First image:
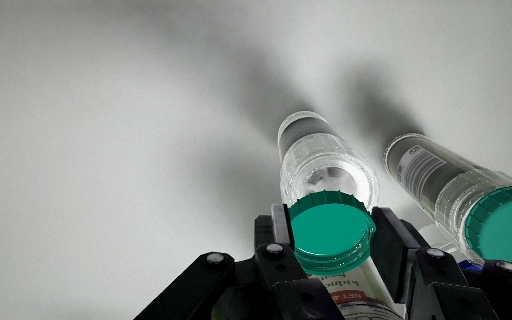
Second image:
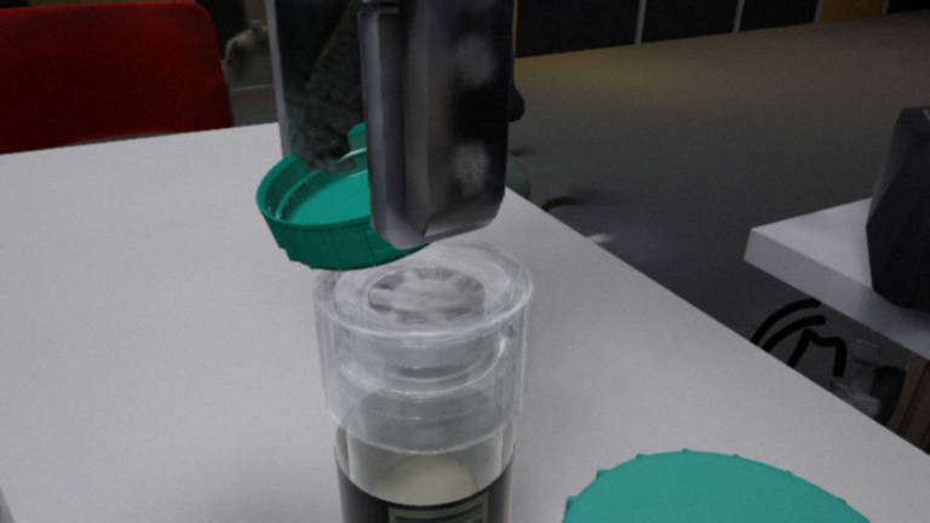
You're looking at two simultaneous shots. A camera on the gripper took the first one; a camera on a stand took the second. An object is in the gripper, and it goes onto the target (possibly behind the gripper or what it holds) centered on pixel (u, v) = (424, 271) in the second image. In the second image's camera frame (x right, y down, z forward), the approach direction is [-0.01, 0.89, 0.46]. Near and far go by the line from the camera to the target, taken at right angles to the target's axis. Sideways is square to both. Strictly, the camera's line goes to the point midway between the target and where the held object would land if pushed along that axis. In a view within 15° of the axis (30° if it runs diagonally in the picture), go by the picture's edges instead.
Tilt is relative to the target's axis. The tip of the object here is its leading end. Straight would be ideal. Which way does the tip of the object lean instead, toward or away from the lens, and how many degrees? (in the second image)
Away from the lens, 7°

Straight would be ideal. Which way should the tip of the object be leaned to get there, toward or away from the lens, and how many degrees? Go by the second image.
Toward the lens, 7°

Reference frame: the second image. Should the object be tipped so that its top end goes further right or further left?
right

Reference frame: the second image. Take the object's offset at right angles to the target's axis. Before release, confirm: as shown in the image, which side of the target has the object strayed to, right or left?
Left
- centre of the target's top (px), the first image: [331, 196]
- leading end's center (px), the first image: [325, 223]
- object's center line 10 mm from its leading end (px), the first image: [328, 239]
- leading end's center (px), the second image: [376, 216]
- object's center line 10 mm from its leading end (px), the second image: [362, 173]
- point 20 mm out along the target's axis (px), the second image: [423, 182]
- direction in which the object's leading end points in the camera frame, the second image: [0.20, 0.79, 0.58]
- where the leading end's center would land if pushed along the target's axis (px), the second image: [379, 272]
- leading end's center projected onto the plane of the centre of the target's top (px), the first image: [321, 211]
